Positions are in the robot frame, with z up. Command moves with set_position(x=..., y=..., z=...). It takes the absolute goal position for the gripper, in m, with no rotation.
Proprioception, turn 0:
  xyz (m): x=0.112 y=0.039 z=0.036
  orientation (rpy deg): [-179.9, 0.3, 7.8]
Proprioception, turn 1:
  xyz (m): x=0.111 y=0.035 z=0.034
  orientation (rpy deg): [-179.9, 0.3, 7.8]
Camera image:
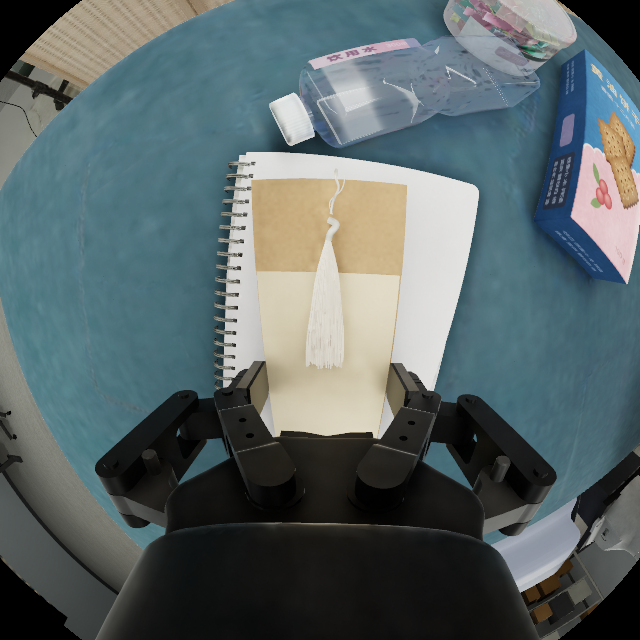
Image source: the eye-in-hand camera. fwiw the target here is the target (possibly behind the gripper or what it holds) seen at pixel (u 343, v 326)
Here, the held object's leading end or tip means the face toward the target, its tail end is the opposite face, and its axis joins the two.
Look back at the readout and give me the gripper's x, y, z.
x=0.111 y=0.035 z=0.034
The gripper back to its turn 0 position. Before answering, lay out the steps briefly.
Now at x=0.111 y=0.035 z=0.034
Move by x=0.001 y=0.004 z=0.002
x: 0.111 + 0.001 = 0.112
y: 0.035 + 0.004 = 0.039
z: 0.034 + 0.002 = 0.036
Answer: set_position(x=0.112, y=0.039, z=0.036)
